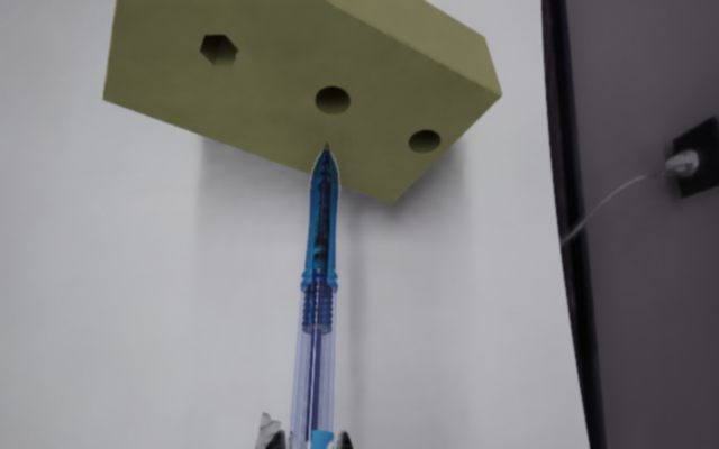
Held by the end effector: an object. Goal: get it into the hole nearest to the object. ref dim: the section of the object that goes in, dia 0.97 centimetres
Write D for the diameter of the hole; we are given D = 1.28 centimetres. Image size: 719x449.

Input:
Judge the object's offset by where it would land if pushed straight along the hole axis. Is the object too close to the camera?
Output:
No.

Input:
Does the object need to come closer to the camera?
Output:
Yes.

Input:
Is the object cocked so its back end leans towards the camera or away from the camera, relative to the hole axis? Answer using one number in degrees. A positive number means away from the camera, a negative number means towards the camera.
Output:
1
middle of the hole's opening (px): (332, 101)
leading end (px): (327, 142)
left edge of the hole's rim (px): (315, 100)
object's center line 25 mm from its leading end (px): (323, 199)
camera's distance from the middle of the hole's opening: 16.8 cm
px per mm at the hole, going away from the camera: 2.2
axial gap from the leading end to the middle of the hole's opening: 1.76 cm
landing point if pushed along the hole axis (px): (328, 109)
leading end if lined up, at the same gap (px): (331, 134)
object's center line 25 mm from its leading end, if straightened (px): (324, 199)
